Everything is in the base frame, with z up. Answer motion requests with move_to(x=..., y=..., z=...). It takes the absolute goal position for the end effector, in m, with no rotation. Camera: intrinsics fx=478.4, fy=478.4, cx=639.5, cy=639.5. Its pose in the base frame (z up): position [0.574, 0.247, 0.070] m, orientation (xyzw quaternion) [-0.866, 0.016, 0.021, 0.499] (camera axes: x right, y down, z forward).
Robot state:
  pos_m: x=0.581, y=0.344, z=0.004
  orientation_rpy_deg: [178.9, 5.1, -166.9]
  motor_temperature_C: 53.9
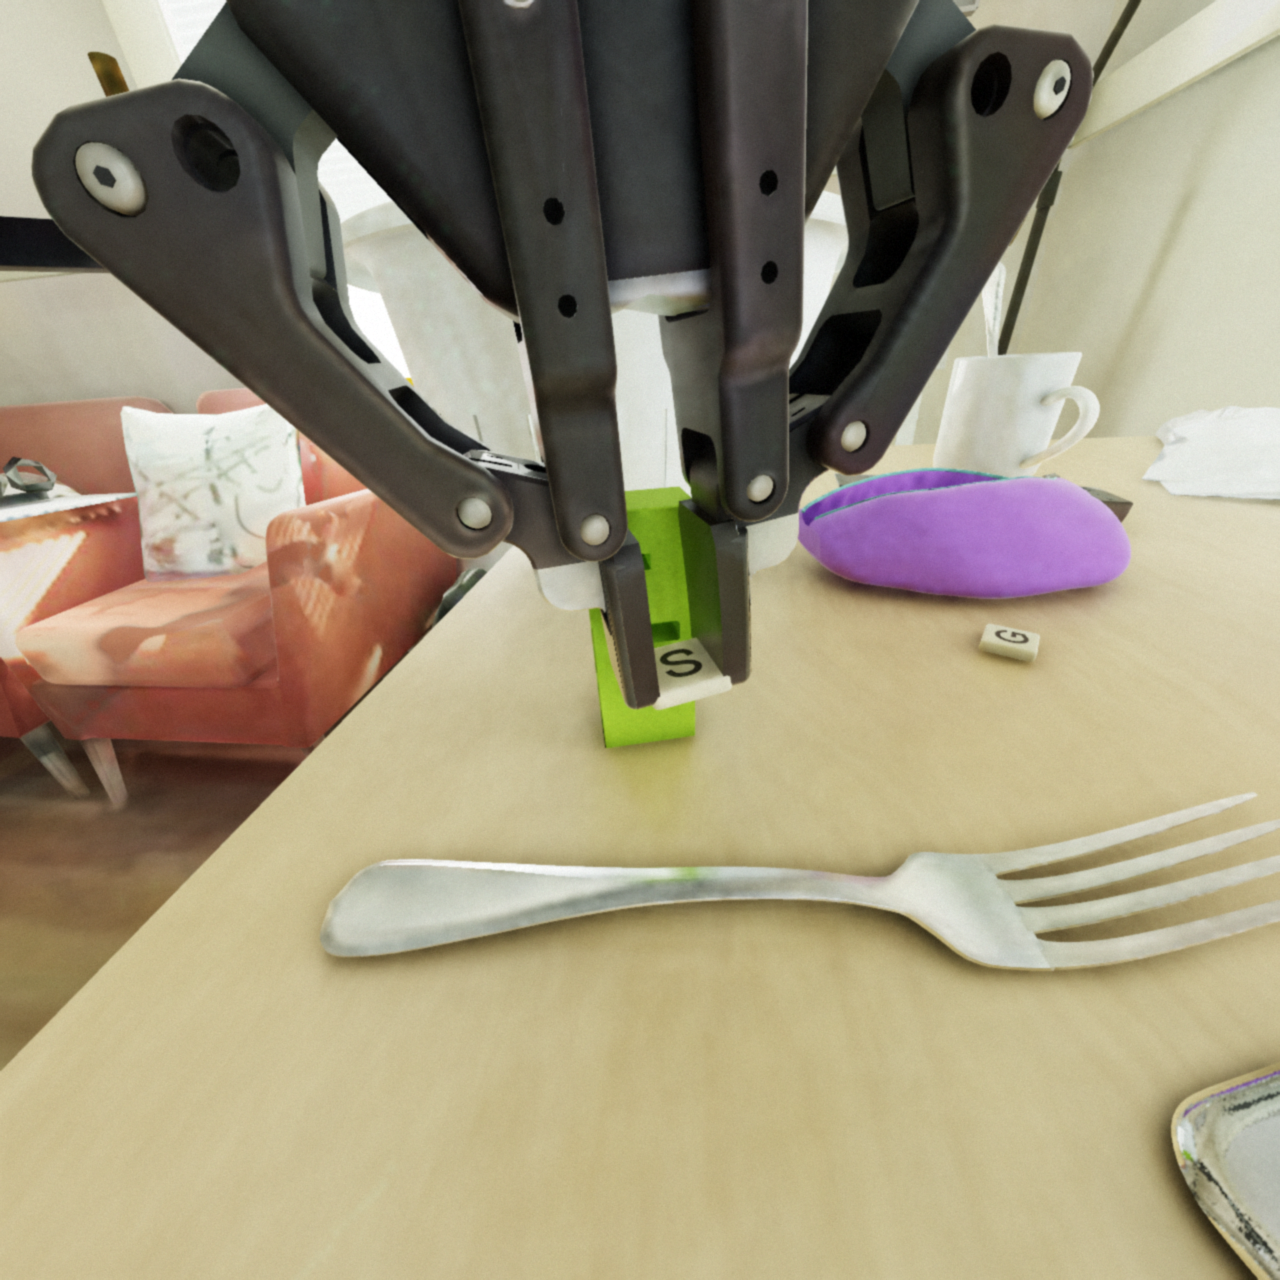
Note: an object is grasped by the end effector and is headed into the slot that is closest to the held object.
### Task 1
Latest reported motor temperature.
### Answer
53.9 C

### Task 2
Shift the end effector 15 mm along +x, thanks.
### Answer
move_to(x=0.596, y=0.344, z=0.004)

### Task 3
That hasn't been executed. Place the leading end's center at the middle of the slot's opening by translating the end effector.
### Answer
move_to(x=0.575, y=0.364, z=-0.002)
